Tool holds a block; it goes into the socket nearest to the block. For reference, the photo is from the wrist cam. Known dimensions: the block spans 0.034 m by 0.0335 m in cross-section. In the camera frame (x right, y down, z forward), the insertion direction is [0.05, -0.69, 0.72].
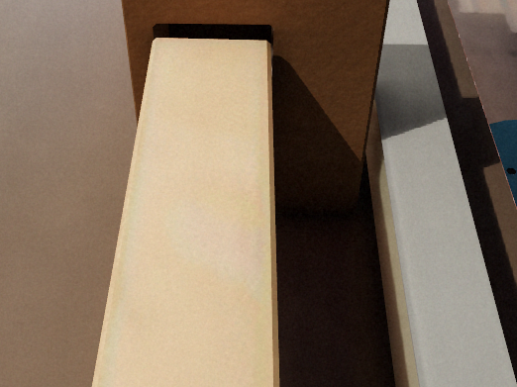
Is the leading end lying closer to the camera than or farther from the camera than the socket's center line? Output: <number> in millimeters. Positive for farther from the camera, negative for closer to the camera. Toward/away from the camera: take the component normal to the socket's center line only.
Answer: 2.1
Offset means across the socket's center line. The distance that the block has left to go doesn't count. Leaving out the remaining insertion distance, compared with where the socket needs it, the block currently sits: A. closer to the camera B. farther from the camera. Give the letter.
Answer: B
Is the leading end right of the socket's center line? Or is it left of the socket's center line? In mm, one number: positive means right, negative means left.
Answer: -0.5
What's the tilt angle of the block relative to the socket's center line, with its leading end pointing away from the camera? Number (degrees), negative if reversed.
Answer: -1
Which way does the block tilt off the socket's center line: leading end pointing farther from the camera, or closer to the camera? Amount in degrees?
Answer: 1° closer
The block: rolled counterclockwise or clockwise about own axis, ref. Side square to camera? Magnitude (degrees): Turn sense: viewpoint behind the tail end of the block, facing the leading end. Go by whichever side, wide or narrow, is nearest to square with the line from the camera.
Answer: 3° counterclockwise
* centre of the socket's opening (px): [214, 74]
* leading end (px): [211, 85]
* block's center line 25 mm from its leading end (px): [207, 141]
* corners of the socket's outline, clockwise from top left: [152, 23], [274, 24], [270, 120], [161, 118]
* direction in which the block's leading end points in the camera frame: [0.04, -0.70, 0.71]
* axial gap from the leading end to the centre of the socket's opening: 2.6 mm
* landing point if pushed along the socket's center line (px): [212, 80]
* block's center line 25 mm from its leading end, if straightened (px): [206, 140]
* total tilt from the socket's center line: 1°
